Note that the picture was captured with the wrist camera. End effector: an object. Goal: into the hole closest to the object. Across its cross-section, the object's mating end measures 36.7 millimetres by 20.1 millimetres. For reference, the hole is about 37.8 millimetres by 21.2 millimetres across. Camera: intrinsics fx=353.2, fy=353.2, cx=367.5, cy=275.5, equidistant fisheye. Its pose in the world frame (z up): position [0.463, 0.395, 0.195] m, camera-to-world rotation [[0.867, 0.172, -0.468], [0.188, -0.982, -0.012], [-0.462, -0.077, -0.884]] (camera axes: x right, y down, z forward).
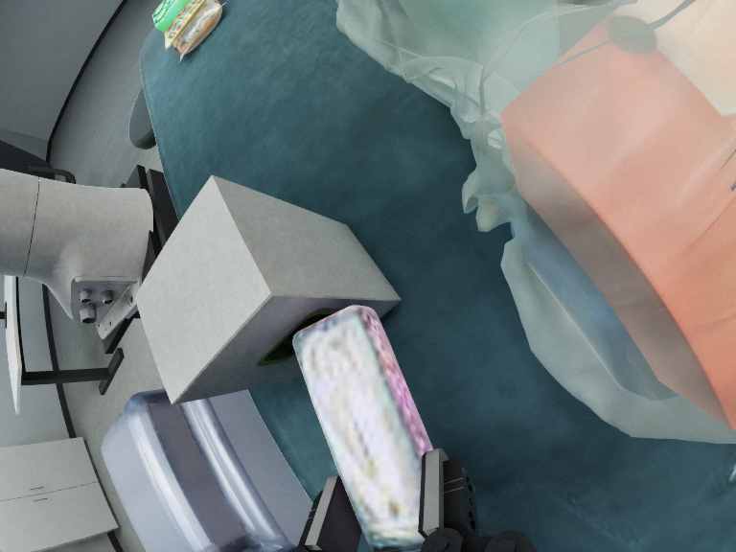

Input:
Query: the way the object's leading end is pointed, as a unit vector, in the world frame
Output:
[-0.60, 0.80, -0.02]
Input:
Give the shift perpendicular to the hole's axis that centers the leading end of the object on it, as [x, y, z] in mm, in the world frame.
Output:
[-15.0, -17.8, -6.0]
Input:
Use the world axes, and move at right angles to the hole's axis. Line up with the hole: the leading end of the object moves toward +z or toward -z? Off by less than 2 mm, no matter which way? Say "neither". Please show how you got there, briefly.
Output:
Move to the right ≈ -16.5 mm, along [0.55, 0.65, -0.53]
Move further from the camera ≈ 17.4 mm, along [-0.34, -0.41, -0.85]
z: -16.5 × -0.53 + 17.4 × -0.85 = -6.0 mm
Answer: -z
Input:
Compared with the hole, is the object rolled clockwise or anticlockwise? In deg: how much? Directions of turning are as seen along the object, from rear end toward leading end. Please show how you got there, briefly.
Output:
Across its leading end, its midline runs from [300, 332] to [363, 303]
Matched to the hole, that would run from [303, 332] to [361, 302]
So it's rolled about 7° clockwise
Answer: 7 degrees clockwise
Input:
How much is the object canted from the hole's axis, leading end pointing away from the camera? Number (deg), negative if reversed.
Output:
-6
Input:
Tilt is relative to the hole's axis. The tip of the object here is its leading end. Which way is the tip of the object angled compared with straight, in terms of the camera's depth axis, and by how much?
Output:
Toward the camera, 6°
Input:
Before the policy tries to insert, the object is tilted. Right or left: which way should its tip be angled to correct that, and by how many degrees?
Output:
Left, 12 degrees
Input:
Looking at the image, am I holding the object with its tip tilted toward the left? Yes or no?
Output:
No
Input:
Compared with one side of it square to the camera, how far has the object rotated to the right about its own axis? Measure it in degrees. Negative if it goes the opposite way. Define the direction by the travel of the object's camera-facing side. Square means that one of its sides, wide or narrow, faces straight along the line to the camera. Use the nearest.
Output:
-25
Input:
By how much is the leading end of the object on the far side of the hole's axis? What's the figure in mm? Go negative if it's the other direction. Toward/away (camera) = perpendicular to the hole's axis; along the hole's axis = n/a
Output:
-17.4
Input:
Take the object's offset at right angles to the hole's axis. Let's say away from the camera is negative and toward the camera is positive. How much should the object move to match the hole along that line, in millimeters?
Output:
-17.4 mm
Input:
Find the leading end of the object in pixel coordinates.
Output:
[330, 318]
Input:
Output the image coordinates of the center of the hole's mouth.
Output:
[298, 338]
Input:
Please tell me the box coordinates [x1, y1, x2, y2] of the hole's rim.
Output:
[260, 314, 338, 362]
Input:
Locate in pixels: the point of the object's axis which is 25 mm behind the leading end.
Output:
[351, 375]
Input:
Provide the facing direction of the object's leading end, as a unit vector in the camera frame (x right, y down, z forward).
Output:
[-0.36, -0.89, 0.28]
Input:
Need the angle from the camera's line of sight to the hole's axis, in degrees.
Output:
72
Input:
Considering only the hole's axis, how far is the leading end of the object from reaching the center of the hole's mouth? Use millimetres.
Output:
5.4 mm
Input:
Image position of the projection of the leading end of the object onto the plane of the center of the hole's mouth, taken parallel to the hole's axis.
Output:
[324, 308]
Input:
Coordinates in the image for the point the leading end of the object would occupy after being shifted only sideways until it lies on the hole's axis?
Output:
[304, 348]
